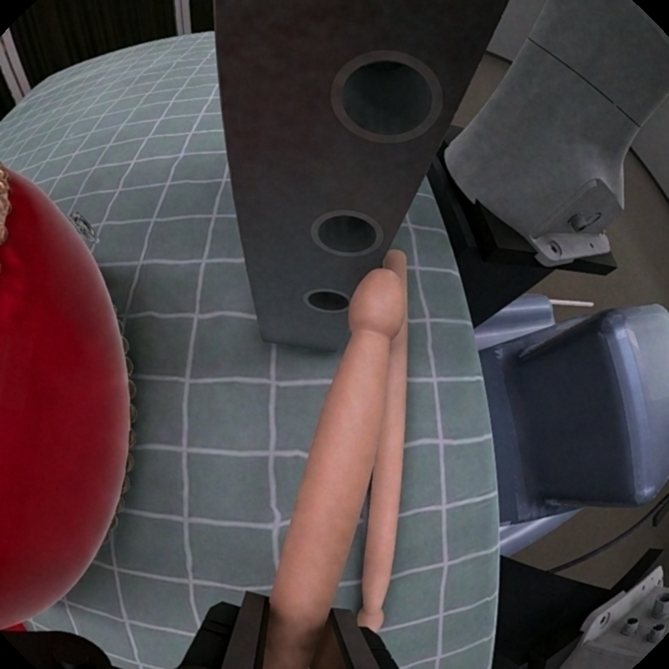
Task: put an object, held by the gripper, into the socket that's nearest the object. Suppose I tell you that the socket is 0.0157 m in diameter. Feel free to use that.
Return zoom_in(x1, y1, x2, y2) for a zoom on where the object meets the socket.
zoom_in(190, 120, 490, 420)
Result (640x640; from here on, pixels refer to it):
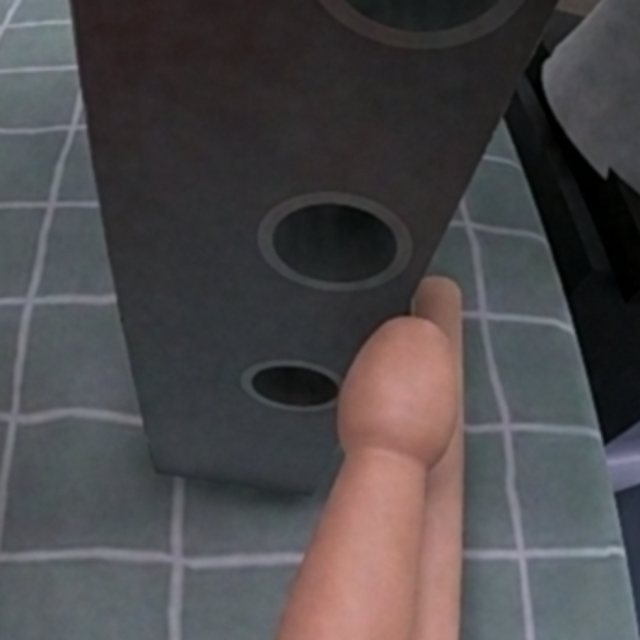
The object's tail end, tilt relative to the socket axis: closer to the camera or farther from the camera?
farther
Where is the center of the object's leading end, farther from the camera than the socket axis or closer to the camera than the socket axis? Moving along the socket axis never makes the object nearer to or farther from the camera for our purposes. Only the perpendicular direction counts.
farther
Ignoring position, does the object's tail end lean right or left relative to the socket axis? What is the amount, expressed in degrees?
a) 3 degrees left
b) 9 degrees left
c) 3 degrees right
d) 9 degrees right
b
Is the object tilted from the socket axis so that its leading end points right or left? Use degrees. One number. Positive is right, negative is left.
9
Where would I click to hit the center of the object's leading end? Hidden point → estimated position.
(416, 324)
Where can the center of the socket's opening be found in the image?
(334, 245)
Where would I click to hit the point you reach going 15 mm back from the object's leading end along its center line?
(392, 434)
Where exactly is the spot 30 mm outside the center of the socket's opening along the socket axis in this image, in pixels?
(311, 470)
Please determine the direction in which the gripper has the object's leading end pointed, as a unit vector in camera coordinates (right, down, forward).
[0.25, -0.93, 0.28]
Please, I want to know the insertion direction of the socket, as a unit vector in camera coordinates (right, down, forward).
[0.10, -0.93, 0.36]
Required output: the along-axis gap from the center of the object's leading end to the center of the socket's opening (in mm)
7.9
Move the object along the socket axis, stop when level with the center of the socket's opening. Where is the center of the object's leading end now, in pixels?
(417, 275)
